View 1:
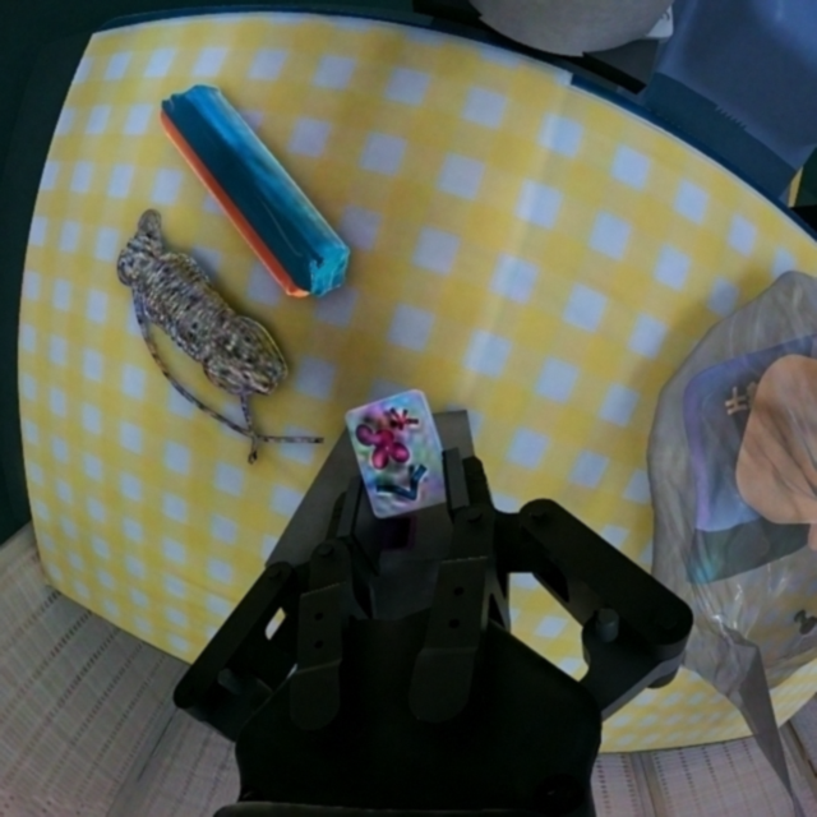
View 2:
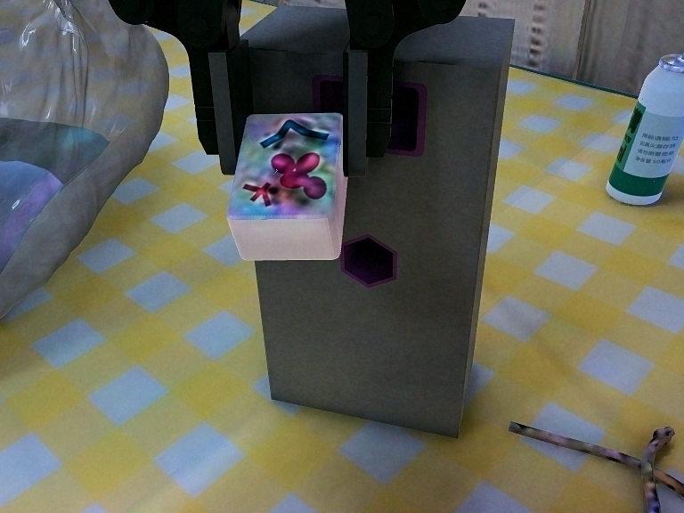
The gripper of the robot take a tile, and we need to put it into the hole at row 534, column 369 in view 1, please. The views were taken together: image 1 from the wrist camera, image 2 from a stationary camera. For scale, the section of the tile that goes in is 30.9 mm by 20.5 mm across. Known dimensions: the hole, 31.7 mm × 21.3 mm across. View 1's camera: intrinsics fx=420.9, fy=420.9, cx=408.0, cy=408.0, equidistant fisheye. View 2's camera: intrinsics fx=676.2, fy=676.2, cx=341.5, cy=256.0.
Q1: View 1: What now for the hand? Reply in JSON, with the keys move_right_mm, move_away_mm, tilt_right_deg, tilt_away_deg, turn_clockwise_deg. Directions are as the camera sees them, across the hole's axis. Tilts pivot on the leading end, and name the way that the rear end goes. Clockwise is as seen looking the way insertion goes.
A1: {"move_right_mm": -20.5, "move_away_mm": -0.5, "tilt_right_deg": 7, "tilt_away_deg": -20, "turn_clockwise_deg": 1}
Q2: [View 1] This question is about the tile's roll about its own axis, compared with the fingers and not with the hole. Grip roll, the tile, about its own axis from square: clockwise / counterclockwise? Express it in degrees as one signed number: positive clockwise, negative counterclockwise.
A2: -3
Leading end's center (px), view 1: (417, 504)
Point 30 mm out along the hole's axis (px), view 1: (355, 467)
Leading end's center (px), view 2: (299, 135)
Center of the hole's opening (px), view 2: (368, 116)
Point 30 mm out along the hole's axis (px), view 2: (341, 159)
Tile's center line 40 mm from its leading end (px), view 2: (282, 233)
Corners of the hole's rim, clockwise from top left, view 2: (319, 79), (419, 88), (416, 151), (322, 141)
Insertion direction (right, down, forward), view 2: [0.28, -0.56, 0.78]
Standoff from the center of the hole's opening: 9.3 mm
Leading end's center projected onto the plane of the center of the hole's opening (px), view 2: (309, 123)
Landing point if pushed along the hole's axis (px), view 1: (420, 524)
